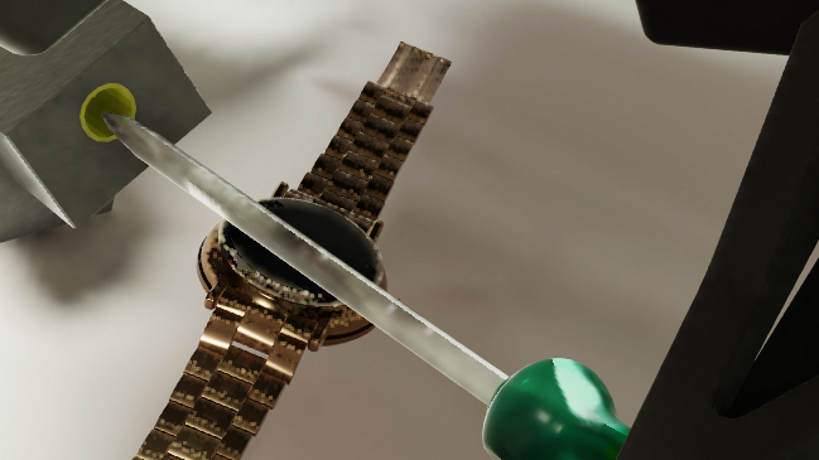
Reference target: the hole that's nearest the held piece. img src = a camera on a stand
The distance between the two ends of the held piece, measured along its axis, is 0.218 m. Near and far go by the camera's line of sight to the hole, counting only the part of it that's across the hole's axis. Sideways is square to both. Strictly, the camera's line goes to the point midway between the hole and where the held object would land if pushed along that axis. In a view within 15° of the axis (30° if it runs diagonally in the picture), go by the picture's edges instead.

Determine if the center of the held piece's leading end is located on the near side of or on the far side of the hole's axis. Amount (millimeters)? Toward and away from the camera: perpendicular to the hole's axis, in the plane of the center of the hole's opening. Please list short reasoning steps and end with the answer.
Leading end at (102, 113), hole at (108, 112)
Gap along the axis ≈ 1.9 mm
Pushed straight in, it lands at (97, 110)
Its miss has a component of 10.0 px to the near side
Scale that way ≈ 4.59 px/mm
Offset = 10.0 / 4.59 = 2.2 mm
Answer: near side, 2.2 mm
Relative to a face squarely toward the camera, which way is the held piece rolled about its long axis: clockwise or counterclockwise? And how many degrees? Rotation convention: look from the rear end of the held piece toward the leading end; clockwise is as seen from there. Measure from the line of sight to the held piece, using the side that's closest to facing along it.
clockwise, 11 degrees
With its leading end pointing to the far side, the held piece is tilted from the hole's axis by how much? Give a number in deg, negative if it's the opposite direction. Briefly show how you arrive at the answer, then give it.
Leading end at (102, 113)
50 mm back along its center line: (253, 219)
If it were straight, that would be at (233, 206)
The difference has a component of 24.3 px to the far side
At about 4.77 px/mm, that's 24.3 / 4.77 = 5.1 mm
Its rear end leans asin(5.1 / 50) = 6° that way, so its leading end points to the near side
Answer: -6
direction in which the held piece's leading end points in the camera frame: [-0.60, -0.38, 0.70]
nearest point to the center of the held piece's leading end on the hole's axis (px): (112, 115)
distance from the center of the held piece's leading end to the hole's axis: 2.3 mm
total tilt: 6 degrees
